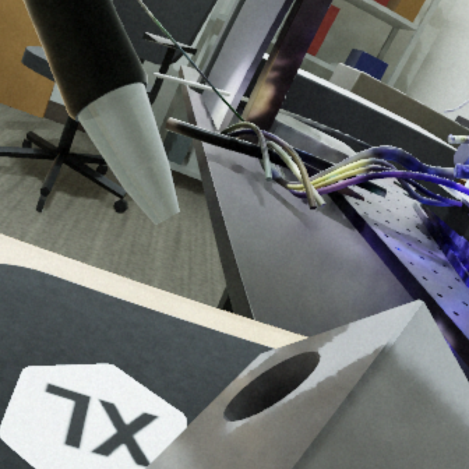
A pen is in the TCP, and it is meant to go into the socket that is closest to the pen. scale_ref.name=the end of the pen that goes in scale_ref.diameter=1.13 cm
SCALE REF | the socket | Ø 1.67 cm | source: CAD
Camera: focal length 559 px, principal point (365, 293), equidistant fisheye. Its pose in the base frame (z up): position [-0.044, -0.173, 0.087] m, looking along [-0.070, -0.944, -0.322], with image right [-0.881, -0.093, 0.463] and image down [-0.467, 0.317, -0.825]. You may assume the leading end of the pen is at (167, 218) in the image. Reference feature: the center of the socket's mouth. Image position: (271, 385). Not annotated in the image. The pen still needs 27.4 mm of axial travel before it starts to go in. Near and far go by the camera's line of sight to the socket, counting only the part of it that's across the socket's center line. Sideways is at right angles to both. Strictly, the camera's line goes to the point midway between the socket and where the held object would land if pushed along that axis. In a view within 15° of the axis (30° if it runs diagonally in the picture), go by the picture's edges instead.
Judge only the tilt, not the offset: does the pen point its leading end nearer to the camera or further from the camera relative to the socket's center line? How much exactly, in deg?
Further, 3.1 degrees
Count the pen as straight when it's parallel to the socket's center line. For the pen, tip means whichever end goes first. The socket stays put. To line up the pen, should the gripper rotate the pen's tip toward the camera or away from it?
Rotate the tip 3.1° toward the camera.
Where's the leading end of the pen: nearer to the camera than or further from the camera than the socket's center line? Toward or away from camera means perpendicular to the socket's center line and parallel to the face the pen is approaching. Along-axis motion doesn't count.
Nearer
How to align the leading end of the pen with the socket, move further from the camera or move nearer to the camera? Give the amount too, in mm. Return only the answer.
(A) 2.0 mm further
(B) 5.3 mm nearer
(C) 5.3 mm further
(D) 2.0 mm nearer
C
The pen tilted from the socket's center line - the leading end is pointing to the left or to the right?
Left
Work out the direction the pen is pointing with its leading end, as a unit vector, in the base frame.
[-0.79, -0.01, -0.61]
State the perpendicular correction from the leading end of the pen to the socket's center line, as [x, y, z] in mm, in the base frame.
[1.5, -4.5, -2.4]
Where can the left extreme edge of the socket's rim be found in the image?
(223, 417)
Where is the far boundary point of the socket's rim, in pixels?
(262, 372)
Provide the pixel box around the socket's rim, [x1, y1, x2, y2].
[223, 351, 320, 421]
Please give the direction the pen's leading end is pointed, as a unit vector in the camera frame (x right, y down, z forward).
[0.42, 0.87, 0.26]
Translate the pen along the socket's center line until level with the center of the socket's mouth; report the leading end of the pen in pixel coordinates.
(279, 392)
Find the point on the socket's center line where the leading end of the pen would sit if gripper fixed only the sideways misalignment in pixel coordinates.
(165, 222)
